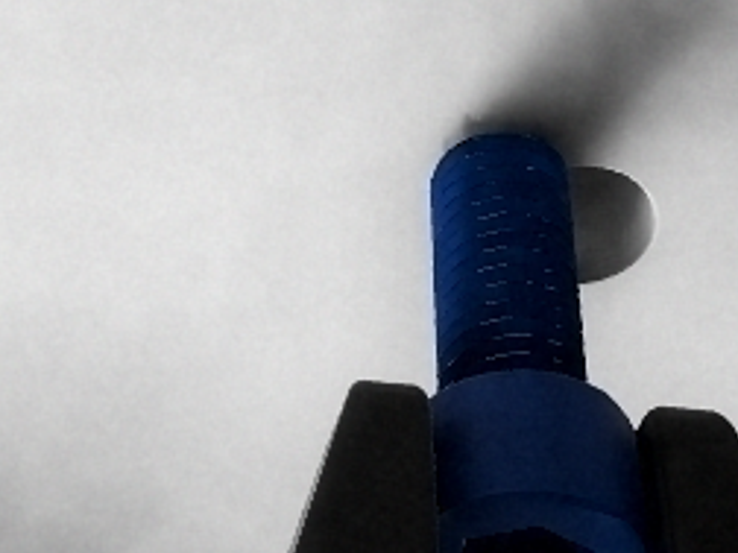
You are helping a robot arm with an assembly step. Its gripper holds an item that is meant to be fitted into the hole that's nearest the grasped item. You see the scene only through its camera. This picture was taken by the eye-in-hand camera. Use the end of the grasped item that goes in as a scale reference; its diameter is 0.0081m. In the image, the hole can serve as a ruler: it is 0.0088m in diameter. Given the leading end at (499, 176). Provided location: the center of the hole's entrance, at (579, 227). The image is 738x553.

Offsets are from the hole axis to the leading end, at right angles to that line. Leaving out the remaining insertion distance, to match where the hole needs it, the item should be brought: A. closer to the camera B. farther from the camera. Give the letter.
B

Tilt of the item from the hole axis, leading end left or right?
right

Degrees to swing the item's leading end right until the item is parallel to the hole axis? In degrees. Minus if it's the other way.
-2

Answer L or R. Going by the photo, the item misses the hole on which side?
L

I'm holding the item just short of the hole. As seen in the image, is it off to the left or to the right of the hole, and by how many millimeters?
To the left, 4.4 mm

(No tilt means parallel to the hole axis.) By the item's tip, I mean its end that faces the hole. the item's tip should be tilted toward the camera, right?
no

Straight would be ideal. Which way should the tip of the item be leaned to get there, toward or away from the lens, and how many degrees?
Away from the lens, 4°
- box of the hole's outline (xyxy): [504, 169, 654, 283]
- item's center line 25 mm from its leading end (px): (520, 520)
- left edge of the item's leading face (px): (429, 183)
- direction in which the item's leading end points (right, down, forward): [-0.03, -0.60, 0.80]
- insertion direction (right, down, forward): [-0.05, -0.54, 0.84]
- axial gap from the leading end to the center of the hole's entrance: 0.6 mm
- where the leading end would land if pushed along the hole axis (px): (498, 170)
